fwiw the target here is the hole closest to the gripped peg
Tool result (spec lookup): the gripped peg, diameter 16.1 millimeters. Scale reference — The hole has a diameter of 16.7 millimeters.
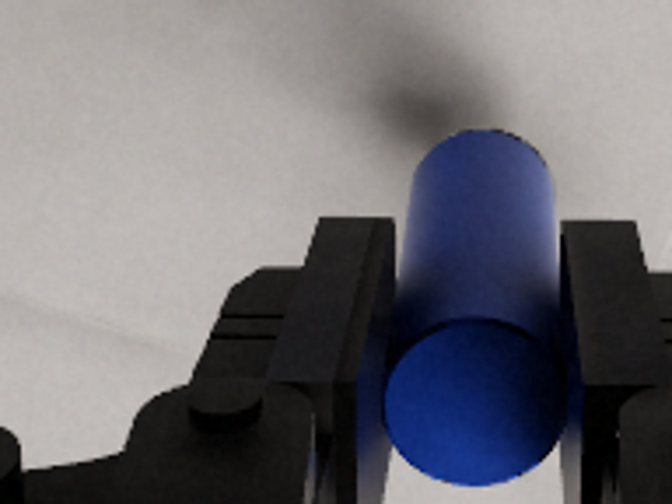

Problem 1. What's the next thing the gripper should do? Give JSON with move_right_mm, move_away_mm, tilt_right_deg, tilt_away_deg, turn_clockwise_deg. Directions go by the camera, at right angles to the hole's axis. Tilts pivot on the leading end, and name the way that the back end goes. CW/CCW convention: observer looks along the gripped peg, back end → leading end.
{"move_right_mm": 0.2, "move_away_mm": 4.0, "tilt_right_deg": 2, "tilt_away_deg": 0, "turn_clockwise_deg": 0}
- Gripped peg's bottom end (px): [481, 196]
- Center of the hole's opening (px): [483, 195]
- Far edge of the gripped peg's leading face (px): [485, 262]
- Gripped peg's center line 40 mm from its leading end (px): [476, 357]
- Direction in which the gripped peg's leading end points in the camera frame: [-0.02, -0.28, 0.96]
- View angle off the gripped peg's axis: 21°
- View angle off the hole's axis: 21°
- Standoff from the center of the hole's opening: 10.4 mm
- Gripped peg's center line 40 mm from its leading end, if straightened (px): [490, 356]
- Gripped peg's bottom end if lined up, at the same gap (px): [485, 228]
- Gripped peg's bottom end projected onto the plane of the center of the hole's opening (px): [479, 164]
